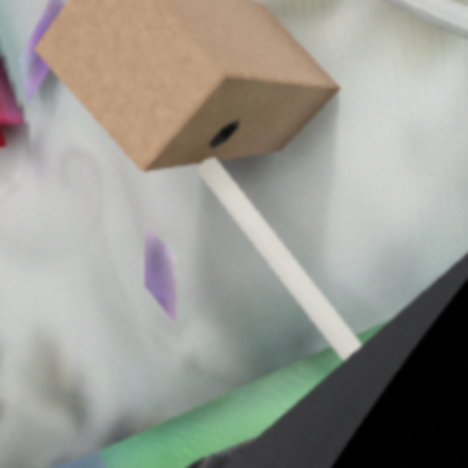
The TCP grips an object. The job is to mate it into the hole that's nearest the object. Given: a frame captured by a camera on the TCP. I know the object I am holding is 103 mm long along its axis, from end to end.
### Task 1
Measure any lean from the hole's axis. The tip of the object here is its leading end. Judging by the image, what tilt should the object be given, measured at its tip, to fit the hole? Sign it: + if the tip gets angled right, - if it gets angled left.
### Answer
-3°
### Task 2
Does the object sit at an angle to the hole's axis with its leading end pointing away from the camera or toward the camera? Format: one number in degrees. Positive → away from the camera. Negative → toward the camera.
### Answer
9
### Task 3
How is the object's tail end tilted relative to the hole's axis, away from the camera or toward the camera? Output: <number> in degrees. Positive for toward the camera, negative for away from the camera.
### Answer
9
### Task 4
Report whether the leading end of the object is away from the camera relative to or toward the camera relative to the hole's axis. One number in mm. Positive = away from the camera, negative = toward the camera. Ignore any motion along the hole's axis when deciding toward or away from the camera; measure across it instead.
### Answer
0.2
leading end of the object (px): (206, 164)
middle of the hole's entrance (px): (224, 134)
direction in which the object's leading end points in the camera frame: [-0.60, -0.76, 0.25]
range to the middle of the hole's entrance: 11.9 cm
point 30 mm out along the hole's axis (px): (341, 264)
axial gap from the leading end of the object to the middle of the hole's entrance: 1.7 mm
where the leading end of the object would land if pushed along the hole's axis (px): (199, 156)
